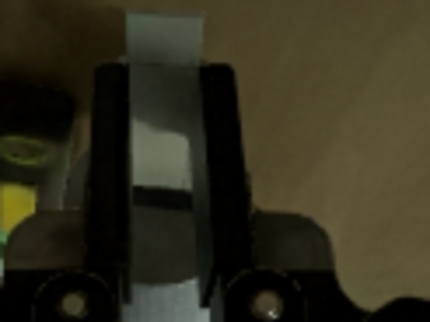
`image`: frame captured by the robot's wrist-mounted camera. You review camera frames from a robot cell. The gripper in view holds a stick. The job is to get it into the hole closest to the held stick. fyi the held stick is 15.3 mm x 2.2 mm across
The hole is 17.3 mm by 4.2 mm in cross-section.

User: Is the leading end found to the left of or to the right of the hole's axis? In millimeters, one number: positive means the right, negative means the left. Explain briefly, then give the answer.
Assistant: Leading end at (156, 183), hole at (157, 199)
Gap along the axis ≈ 3.7 mm
Pushed straight in, it lands at (156, 191)
Its miss has a component of 1.1 px to the left
Scale that way ≈ 4.54 px/mm
Offset = 1.1 / 4.54 = 0.2 mm
Answer: -0.2
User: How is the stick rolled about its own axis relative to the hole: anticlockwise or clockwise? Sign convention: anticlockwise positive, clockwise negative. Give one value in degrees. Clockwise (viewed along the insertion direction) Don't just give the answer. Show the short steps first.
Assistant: Across its leading end, its midline runs from (121, 181) to (191, 185)
Matched to the hole, that would run from (121, 179) to (191, 187)
So it's rolled about 3° anticlockwise
Answer: 3
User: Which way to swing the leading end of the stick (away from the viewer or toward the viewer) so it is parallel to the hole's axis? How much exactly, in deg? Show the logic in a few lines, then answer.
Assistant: If it were straight, the stick would be seen about 30° from end-on
It's seen about 28° from end-on
Its rear end leans 30 - 28 = 2° toward the viewer, so its leading end points away from the viewer
Answer: toward, 2°
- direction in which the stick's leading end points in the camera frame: [0.03, 0.44, 0.90]
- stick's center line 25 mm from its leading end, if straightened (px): (157, 117)
